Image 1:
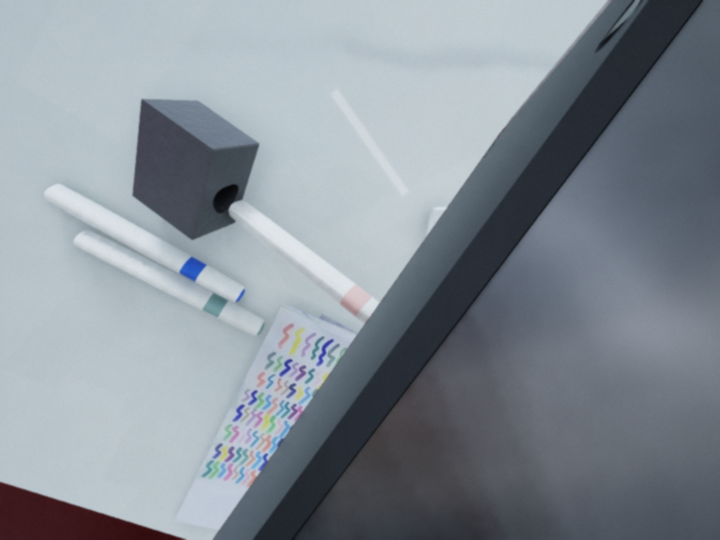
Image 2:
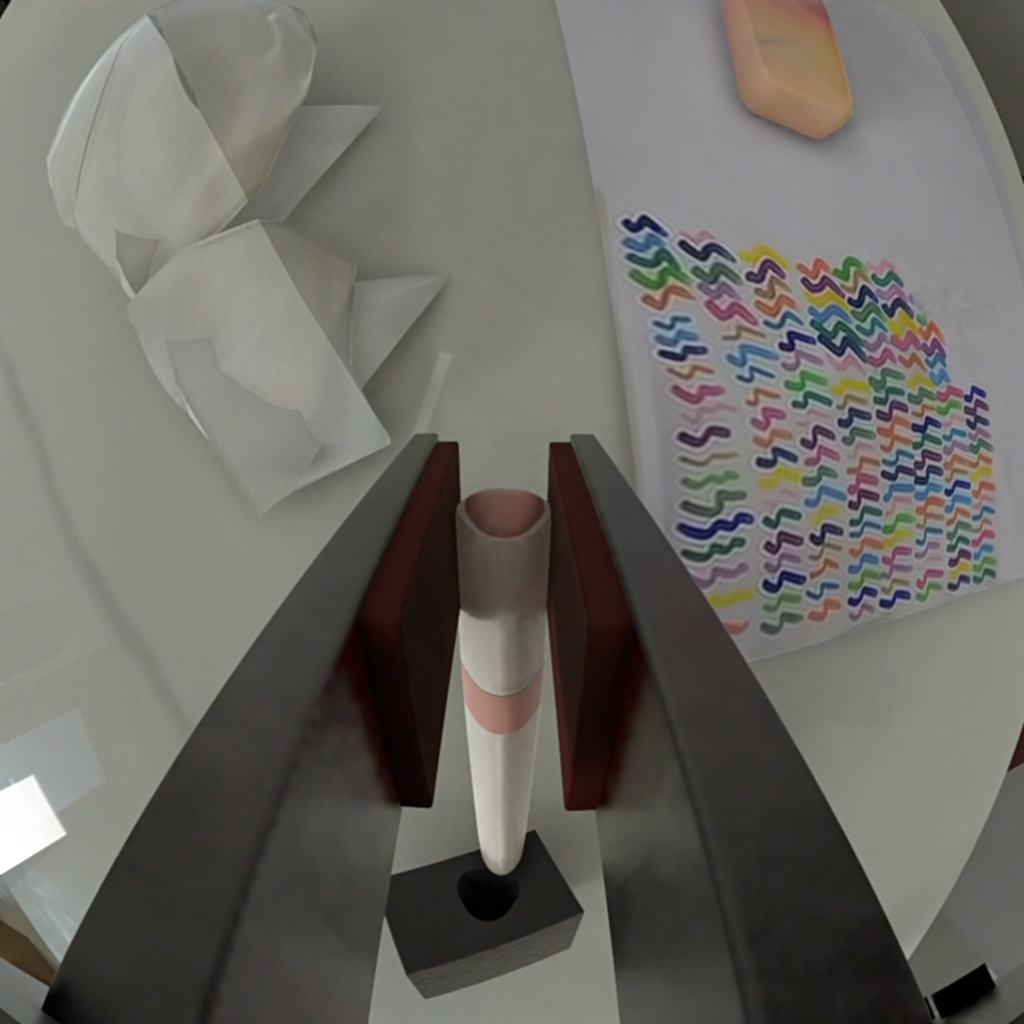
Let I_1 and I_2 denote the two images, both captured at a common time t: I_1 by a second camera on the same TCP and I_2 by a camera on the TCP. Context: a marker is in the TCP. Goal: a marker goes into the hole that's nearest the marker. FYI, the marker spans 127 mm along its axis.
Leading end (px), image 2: (501, 856)
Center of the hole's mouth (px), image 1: (225, 198)

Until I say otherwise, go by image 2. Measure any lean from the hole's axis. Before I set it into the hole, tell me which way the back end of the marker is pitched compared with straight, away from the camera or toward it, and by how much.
Toward the camera by 7°
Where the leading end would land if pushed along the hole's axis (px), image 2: (501, 858)
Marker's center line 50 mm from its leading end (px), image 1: (299, 257)

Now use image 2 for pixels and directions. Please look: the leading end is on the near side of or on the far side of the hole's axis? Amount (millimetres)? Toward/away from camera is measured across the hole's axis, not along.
Far side, 12.1 mm

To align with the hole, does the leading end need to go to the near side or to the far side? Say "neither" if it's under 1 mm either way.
Near side
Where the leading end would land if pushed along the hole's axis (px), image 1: (234, 206)
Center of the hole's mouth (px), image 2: (488, 892)
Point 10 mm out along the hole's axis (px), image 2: (487, 880)
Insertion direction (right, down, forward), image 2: [-0.01, 0.90, 0.43]
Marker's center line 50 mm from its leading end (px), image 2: (502, 787)
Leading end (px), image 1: (235, 208)
